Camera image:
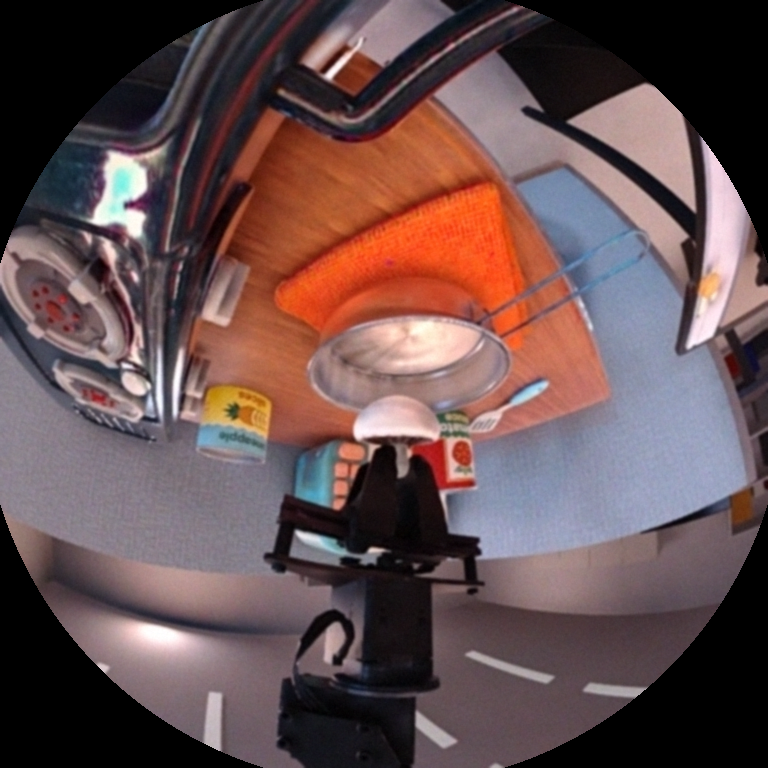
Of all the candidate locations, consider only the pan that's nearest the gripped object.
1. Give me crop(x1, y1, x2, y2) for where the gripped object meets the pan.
crop(200, 190, 590, 580)
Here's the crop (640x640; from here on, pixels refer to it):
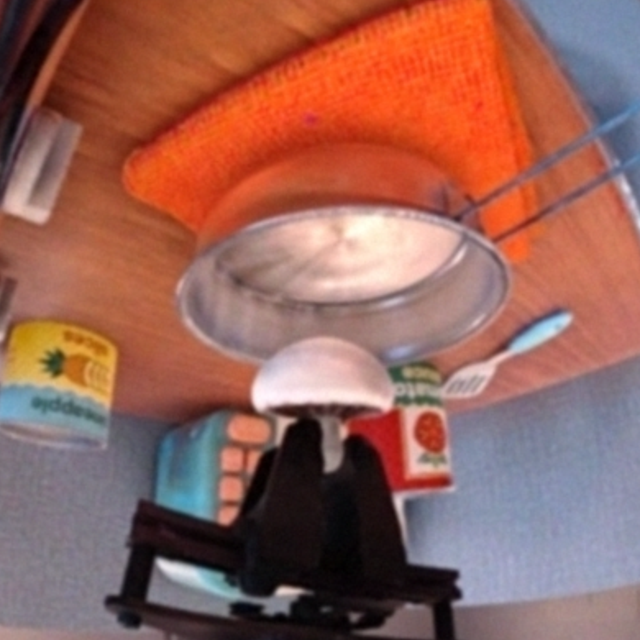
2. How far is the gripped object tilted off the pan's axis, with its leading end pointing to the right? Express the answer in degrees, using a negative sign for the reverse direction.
3.0
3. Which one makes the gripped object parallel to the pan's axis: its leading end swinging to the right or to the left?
Left
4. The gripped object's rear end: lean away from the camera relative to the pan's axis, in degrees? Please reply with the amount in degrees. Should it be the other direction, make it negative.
6.6
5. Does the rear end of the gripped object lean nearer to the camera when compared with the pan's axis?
No
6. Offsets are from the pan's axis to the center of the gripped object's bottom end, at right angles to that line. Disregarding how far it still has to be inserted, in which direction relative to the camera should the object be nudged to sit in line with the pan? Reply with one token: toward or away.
toward
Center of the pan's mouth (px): [342, 316]
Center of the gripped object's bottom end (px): [323, 339]
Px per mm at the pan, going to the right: 3.4
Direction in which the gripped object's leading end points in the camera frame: [0.02, -0.94, 0.33]
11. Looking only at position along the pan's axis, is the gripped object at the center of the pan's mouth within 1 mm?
Yes
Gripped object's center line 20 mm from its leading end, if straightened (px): [326, 397]
